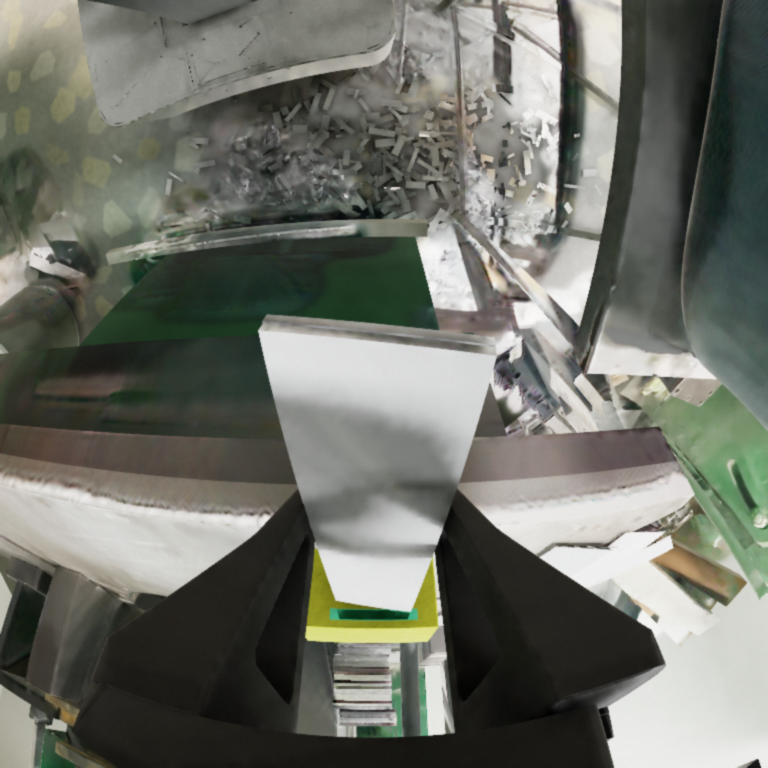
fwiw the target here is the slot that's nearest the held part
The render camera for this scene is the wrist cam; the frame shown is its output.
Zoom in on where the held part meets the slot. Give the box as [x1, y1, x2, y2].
[270, 410, 500, 640]
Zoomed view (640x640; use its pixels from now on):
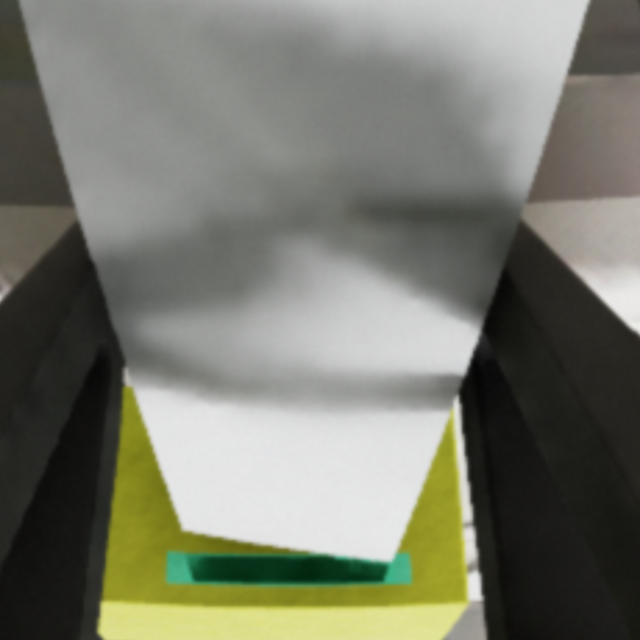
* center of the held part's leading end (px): (288, 537)
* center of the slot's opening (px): (288, 570)
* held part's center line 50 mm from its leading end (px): (288, 447)
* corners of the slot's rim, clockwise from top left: (183, 554), (393, 555), (394, 582), (182, 581)
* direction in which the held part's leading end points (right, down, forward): [-0.02, 0.73, 0.68]
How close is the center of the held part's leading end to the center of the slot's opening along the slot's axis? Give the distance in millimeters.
Unclear when looking along the axis: about 6 to 26 mm. A look from the side would help.
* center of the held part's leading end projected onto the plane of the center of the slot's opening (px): (288, 550)
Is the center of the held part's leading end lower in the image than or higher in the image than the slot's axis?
higher
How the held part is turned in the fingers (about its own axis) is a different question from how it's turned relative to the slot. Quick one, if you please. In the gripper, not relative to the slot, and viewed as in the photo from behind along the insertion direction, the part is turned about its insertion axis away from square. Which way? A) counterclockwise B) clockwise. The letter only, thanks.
B
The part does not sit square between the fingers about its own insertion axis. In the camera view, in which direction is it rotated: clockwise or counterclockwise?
Clockwise
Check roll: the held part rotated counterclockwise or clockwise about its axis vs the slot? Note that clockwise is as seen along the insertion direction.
clockwise
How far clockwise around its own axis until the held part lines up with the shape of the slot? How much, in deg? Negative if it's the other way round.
-9
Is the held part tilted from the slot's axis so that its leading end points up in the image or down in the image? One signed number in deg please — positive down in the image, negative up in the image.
-1
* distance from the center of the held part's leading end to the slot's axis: 4 mm
